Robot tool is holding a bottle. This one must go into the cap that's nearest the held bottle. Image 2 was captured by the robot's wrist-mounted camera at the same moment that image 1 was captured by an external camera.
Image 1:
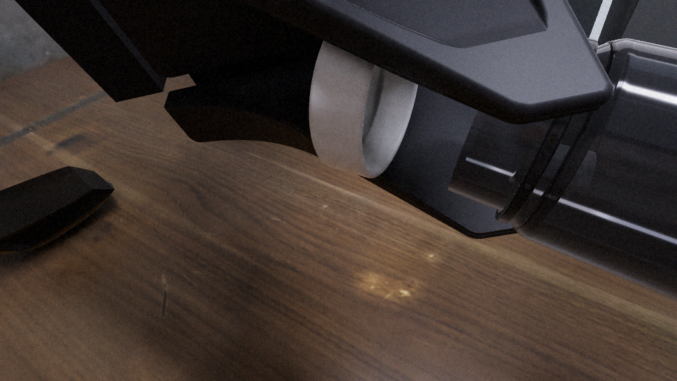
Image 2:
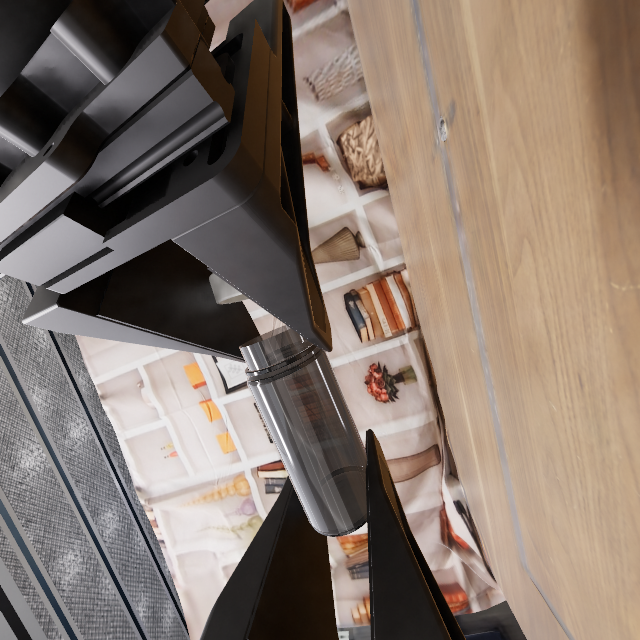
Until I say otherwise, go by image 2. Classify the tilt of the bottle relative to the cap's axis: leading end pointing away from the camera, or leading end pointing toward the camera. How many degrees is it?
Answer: Toward, 1°
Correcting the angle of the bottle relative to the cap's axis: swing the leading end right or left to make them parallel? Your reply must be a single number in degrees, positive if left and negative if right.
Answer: -6
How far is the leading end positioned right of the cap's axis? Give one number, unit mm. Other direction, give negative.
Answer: 0
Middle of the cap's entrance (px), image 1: [394, 99]
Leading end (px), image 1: [479, 118]
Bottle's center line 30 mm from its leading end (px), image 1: [660, 175]
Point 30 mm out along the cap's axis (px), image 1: [549, 131]
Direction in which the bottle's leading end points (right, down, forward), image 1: [-0.86, -0.38, 0.33]
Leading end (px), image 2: [272, 332]
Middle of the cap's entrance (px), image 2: [260, 292]
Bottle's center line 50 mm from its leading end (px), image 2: [316, 433]
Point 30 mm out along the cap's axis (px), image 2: [280, 359]
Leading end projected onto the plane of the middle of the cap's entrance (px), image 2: [260, 293]
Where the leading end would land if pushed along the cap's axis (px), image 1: [393, 101]
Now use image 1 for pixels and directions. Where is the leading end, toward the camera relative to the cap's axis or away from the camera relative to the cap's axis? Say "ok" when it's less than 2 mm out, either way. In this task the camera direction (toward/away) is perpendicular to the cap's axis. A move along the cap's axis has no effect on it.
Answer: ok
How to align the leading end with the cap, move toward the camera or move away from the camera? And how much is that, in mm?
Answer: Away, 1 mm
